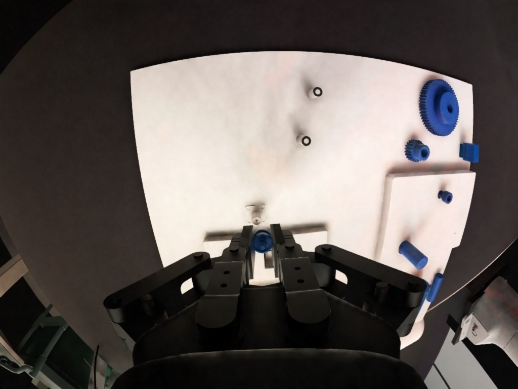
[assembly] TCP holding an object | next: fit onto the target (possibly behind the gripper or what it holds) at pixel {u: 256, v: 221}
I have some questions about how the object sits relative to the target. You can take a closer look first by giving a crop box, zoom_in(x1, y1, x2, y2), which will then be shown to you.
zoom_in(180, 190, 280, 290)
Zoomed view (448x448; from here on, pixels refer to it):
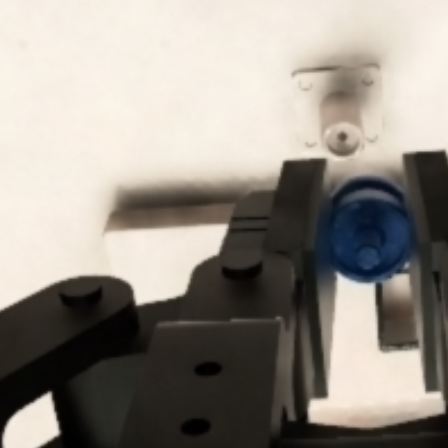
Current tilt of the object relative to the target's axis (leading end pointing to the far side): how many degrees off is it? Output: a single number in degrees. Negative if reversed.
13.6
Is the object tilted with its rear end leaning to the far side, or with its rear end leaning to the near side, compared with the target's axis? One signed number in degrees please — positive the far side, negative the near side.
-13.6
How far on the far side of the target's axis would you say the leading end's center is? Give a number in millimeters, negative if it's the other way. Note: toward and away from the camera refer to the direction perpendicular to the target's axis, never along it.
2.5
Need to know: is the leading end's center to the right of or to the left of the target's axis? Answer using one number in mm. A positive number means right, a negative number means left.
2.7
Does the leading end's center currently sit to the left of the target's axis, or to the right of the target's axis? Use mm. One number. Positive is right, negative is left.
2.7
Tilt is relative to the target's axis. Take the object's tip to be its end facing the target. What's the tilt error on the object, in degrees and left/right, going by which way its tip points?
2.6° right
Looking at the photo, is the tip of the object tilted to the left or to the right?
To the right.
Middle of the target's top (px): (343, 141)
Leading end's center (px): (369, 214)
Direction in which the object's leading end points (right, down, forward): [0.01, -0.08, 1.00]
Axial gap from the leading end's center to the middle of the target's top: 24.5 mm
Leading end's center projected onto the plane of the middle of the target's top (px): (359, 151)
